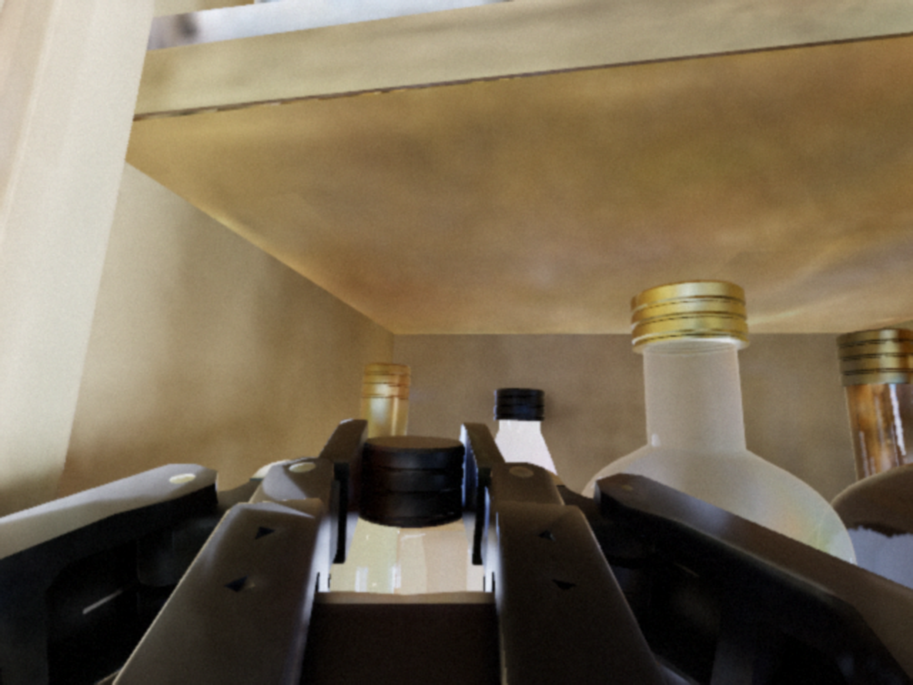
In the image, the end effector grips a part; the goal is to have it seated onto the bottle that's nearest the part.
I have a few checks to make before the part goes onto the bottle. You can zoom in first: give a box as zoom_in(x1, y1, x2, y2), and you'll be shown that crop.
zoom_in(270, 400, 540, 670)
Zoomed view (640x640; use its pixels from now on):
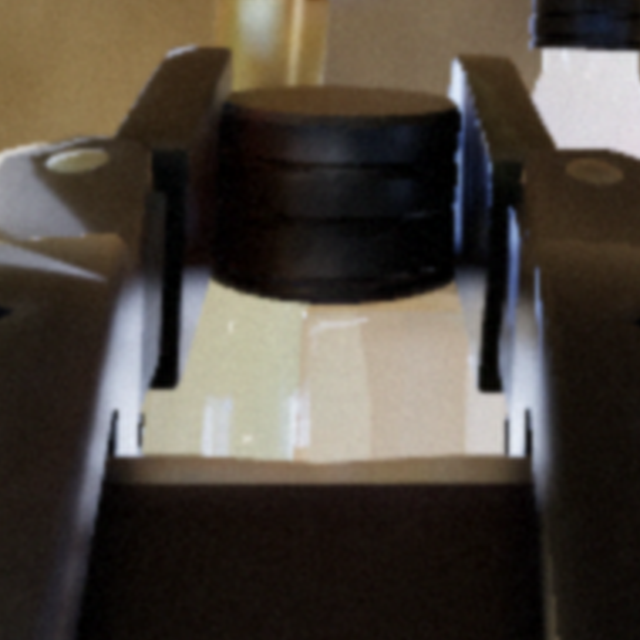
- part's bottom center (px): [334, 264]
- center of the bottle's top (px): [410, 316]
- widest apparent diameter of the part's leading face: 258 px
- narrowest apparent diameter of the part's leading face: 75 px
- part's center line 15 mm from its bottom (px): [340, 132]
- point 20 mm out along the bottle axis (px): [417, 137]
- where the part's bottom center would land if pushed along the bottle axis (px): [331, 314]
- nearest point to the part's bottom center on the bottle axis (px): [412, 266]
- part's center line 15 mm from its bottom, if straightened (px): [341, 131]
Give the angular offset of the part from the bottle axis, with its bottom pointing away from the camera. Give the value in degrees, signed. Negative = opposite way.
4
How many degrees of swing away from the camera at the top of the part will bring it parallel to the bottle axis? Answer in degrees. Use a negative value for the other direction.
4
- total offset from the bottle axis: 9.2 mm
